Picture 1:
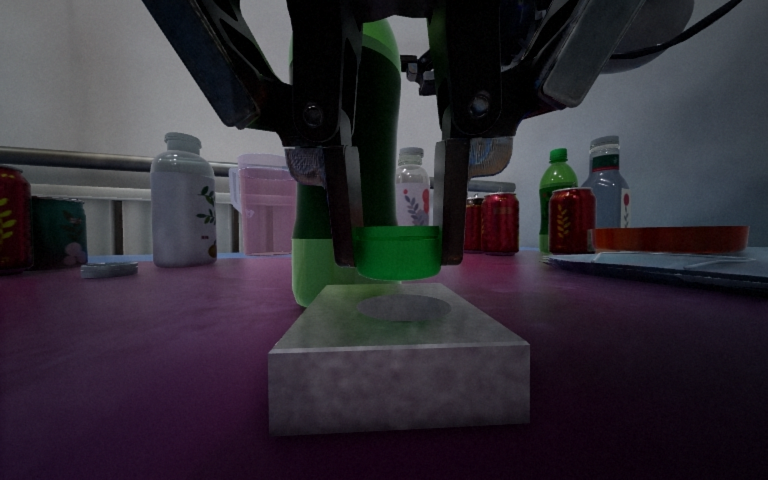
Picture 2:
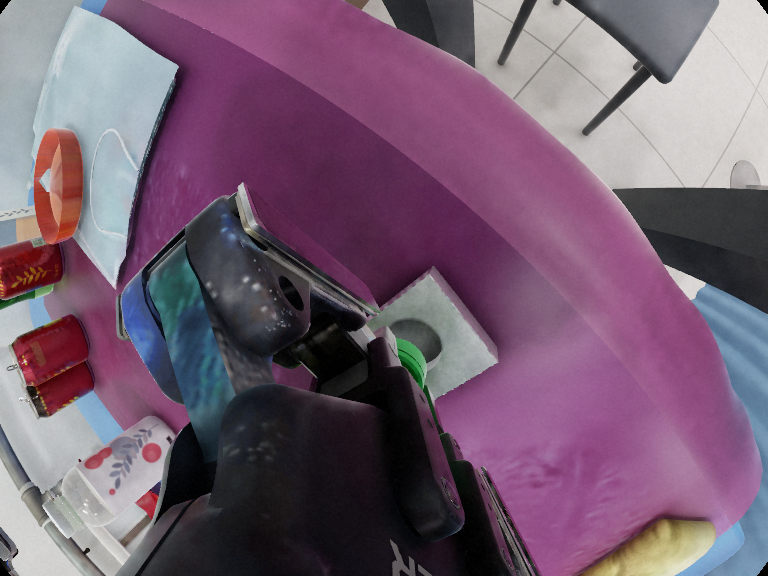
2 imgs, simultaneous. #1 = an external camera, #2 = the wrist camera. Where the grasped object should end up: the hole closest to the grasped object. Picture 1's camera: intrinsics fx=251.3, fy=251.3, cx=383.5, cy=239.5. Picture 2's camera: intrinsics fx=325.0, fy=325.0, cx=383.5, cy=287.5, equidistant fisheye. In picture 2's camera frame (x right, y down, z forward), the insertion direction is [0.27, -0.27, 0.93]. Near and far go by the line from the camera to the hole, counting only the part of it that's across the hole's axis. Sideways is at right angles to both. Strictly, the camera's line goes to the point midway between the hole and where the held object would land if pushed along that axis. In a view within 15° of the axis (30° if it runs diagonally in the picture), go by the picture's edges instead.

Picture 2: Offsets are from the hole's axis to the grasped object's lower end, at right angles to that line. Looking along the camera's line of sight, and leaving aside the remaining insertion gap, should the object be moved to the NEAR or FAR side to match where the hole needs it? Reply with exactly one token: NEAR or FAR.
NEAR
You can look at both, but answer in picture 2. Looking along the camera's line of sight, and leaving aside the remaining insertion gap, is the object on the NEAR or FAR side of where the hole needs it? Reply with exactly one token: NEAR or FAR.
FAR
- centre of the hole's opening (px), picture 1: (403, 305)
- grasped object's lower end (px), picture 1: (398, 273)
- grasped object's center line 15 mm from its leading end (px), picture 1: (397, 230)
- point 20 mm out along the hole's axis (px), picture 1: (403, 243)
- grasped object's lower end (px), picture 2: (396, 364)
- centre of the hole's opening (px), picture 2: (410, 347)
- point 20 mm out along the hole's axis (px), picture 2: (401, 367)
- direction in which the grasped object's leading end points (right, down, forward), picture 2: [0.24, -0.26, 0.93]
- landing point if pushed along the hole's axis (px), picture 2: (400, 355)
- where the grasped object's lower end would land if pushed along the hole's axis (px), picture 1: (398, 299)
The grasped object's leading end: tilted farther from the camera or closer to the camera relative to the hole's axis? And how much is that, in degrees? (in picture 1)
farther, 1.2°
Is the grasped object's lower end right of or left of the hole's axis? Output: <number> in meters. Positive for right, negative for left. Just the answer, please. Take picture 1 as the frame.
-0.0017
